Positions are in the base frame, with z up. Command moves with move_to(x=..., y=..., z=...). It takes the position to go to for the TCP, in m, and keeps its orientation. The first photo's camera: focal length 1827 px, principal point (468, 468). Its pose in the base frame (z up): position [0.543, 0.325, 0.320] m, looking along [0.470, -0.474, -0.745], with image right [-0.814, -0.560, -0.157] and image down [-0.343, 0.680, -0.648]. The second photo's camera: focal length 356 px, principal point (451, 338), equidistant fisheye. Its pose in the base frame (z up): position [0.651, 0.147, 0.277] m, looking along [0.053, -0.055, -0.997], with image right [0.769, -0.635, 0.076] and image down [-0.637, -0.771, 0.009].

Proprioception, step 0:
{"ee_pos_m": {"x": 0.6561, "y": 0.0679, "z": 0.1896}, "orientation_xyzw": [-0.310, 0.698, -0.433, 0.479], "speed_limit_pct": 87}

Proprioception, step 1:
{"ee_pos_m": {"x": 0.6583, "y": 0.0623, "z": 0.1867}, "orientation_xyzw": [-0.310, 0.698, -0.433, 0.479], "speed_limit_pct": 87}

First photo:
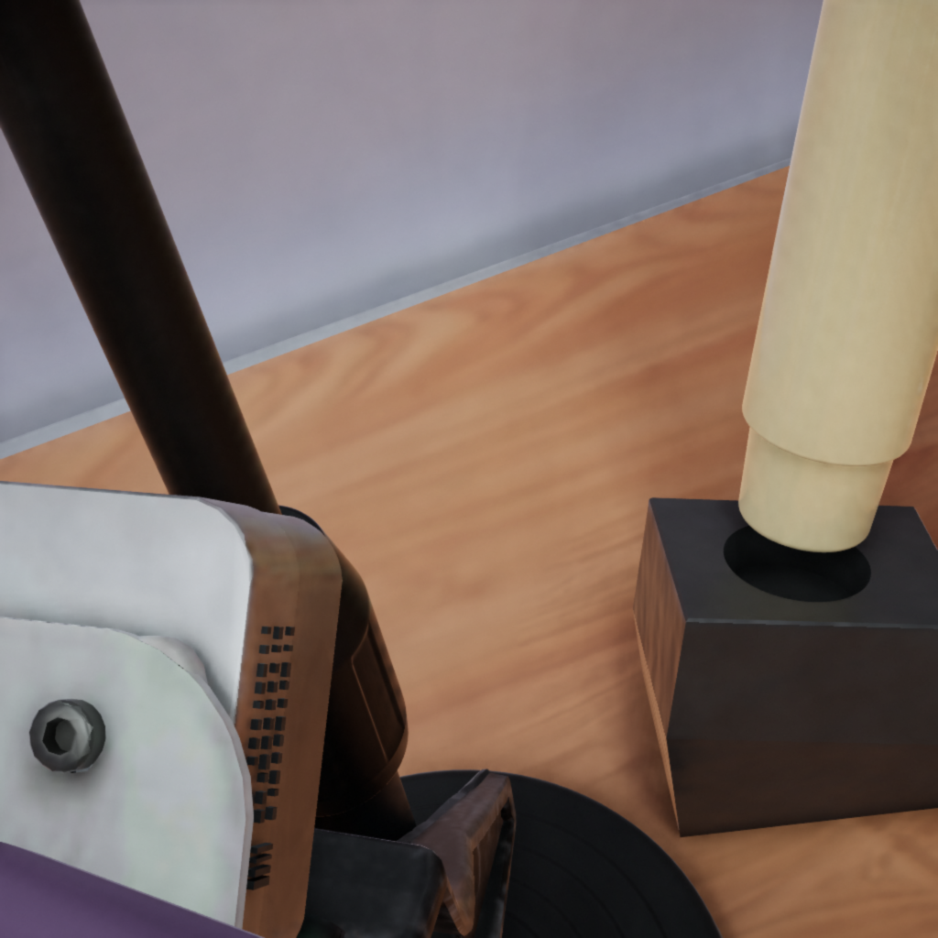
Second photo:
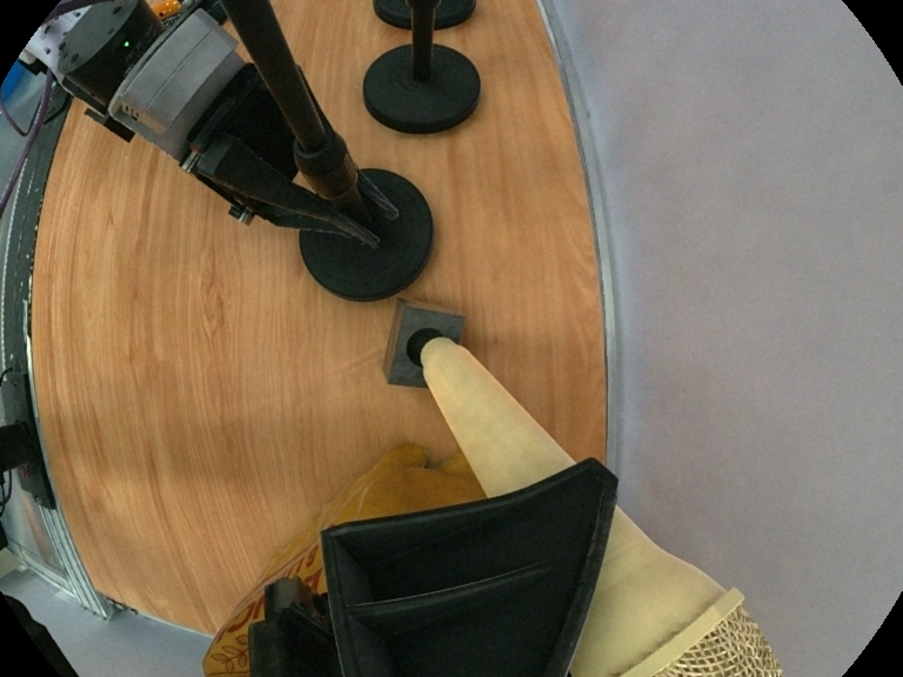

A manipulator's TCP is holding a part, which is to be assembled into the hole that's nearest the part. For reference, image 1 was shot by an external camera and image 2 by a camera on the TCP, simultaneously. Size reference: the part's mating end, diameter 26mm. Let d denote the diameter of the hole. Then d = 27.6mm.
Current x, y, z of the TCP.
{"x": 0.6583, "y": 0.0623, "z": 0.1867}

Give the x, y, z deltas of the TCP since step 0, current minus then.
{"x": 0.0022, "y": -0.0056, "z": -0.0029}

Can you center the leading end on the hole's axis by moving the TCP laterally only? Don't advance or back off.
move_to(x=0.6550, y=0.0692, z=0.1897)

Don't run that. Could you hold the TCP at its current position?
move_to(x=0.6583, y=0.0623, z=0.1867)
